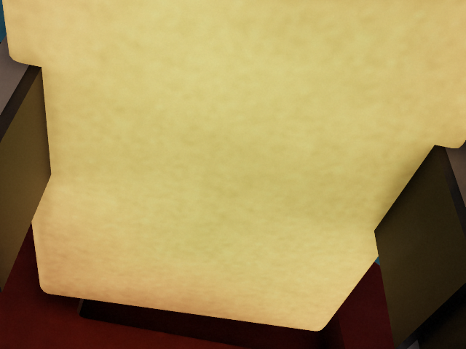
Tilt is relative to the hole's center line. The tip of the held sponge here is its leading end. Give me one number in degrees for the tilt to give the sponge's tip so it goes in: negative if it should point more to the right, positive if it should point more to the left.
+2°
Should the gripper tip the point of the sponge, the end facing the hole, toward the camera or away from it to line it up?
Toward the camera
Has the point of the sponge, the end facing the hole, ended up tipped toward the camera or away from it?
Away from it
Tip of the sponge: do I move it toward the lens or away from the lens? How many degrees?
Toward the lens, 15°
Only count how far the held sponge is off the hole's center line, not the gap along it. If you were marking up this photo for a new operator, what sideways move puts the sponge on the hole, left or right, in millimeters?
Right, 9.6 mm
